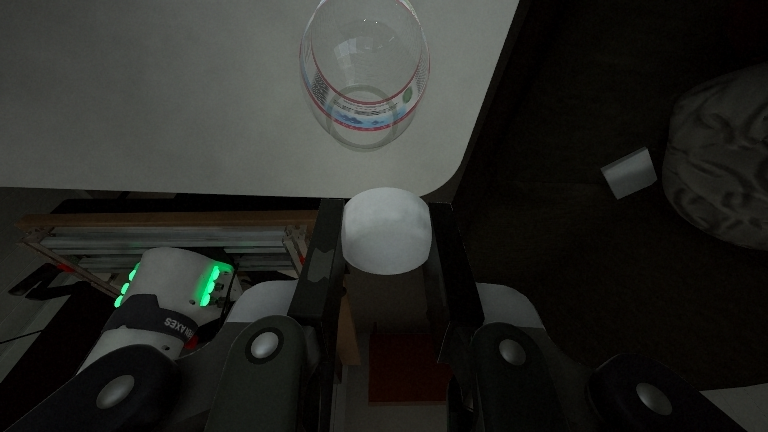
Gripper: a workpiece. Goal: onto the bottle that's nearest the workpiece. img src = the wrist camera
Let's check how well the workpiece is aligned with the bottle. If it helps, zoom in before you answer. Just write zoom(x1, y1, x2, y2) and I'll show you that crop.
zoom(290, 70, 530, 310)
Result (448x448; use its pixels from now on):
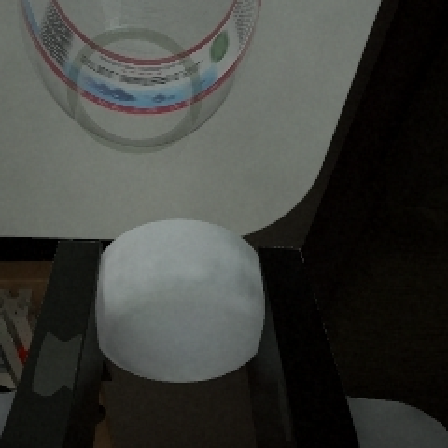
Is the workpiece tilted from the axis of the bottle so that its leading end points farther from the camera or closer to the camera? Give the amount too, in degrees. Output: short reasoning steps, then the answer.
If it were straight, the workpiece would be seen about 50° from end-on
It's seen about 47° from end-on
Its rear end leans 50 - 47 = 3° closer to the camera, so its leading end points farther from the camera
So: 3° farther
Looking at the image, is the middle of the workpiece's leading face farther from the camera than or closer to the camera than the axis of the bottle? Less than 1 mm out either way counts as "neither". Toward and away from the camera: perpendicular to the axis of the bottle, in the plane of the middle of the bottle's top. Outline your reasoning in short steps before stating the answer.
Leading end at (179, 281), bottle at (133, 126)
Gap along the axis ≈ 29.9 mm
Pushed straight on, it lands at (176, 172)
Its miss has a component of 44.9 px farther from the camera
Scale that way ≈ 4.19 px/mm
Offset = 44.9 / 4.19 = 10.7 mm
So: farther
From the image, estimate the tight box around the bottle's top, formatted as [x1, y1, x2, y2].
[74, 69, 191, 173]
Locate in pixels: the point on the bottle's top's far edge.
(134, 173)
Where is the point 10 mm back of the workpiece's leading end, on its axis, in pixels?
(179, 328)
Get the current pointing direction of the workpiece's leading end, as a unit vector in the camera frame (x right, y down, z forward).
[0.01, -0.72, 0.69]
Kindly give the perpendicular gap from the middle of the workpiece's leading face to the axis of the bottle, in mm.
13.8
